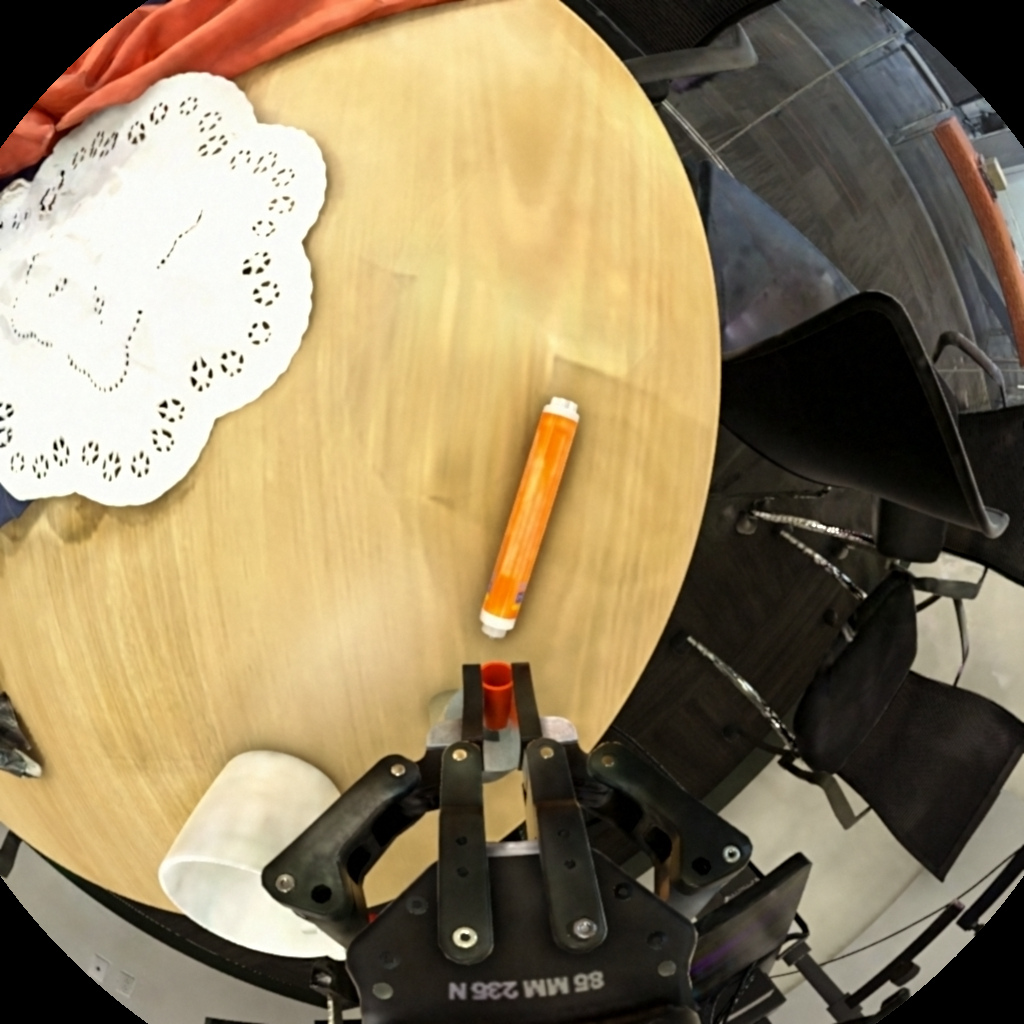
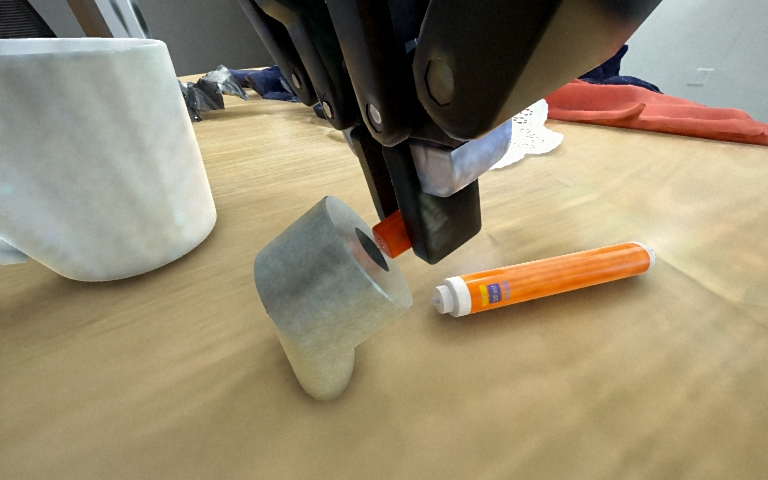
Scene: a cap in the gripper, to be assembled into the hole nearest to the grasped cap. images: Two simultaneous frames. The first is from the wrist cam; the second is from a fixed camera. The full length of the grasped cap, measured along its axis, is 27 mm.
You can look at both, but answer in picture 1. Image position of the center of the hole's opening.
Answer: (493, 724)
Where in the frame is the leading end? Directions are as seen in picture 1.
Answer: (496, 721)
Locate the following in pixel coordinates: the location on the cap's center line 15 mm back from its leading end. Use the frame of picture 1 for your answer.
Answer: (496, 697)
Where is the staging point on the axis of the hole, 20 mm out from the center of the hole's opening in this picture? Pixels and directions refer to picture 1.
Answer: (509, 708)
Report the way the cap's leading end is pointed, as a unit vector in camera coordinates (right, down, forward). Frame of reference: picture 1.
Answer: [-0.03, 0.92, 0.40]
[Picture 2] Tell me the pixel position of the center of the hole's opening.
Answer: (372, 249)
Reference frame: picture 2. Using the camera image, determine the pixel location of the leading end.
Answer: (381, 243)
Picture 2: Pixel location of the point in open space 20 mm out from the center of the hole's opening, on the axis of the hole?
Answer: (425, 208)
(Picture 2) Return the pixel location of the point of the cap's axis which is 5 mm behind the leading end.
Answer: (394, 235)
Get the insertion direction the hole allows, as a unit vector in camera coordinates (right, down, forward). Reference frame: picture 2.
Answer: [-0.79, 0.60, 0.16]
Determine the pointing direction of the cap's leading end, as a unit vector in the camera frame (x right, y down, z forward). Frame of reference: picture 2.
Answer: [-0.81, 0.52, -0.26]
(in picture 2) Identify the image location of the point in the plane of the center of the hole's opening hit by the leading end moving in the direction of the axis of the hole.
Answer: (373, 250)
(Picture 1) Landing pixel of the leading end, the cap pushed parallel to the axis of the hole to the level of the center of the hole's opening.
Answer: (493, 723)
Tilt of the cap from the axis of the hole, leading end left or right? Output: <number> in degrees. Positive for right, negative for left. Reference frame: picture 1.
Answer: +16
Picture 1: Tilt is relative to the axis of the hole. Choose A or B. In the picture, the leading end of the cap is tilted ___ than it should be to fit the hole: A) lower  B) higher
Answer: A
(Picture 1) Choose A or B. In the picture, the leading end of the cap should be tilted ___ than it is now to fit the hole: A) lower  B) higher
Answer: B
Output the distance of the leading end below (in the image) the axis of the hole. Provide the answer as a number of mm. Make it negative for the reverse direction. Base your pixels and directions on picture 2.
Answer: +0.4
